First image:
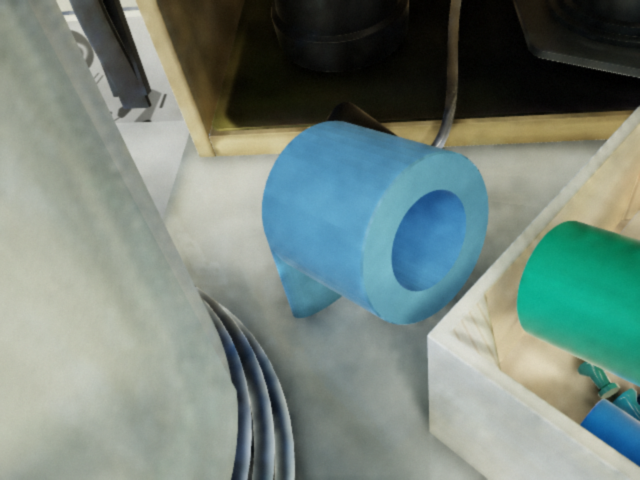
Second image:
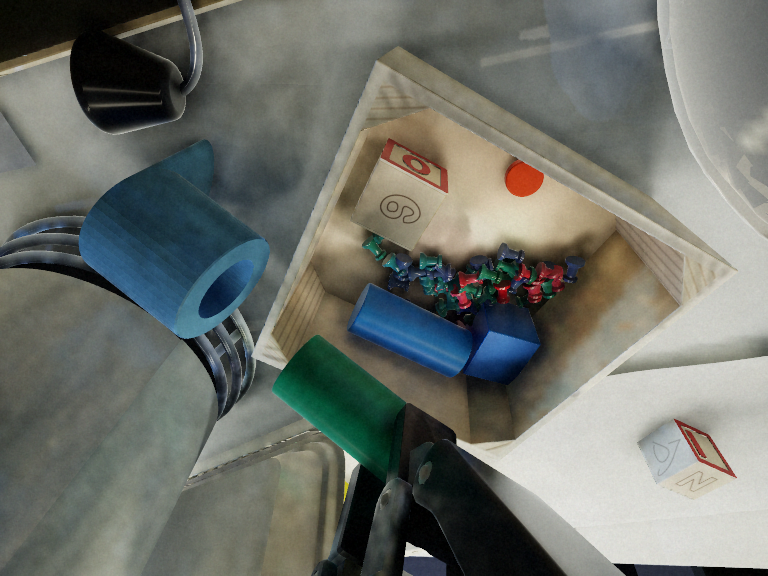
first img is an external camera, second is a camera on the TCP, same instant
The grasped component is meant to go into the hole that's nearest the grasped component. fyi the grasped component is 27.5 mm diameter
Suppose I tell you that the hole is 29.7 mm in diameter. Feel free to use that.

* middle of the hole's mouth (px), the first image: [430, 241]
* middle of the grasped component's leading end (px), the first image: [553, 278]
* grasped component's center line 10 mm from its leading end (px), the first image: [594, 294]
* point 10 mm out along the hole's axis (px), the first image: [458, 253]
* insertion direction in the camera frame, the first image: [-0.61, -0.31, 0.73]
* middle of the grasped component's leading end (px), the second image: [295, 362]
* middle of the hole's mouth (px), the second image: [227, 289]
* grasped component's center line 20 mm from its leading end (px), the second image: [336, 394]
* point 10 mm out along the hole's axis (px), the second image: [246, 303]
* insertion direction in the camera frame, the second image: [-0.80, -0.60, 0.07]
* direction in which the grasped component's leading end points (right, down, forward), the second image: [-0.80, -0.60, 0.09]
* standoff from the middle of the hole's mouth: 41 mm
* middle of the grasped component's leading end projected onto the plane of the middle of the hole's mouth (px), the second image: [214, 298]
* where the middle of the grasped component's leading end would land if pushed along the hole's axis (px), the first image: [421, 225]
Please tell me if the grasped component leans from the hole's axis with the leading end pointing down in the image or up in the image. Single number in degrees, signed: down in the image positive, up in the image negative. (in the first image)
1
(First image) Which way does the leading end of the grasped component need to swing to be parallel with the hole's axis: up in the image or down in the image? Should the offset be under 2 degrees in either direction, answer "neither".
neither
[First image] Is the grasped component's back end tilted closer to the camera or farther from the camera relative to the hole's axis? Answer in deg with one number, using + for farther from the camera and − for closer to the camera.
-1
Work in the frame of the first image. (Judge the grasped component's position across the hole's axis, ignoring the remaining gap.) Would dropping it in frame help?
Yes
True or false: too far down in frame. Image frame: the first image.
False
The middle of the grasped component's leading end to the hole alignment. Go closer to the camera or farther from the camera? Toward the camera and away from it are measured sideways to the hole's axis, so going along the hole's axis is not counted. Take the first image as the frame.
farther
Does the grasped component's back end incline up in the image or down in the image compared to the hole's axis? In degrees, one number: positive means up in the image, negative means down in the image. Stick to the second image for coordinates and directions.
0
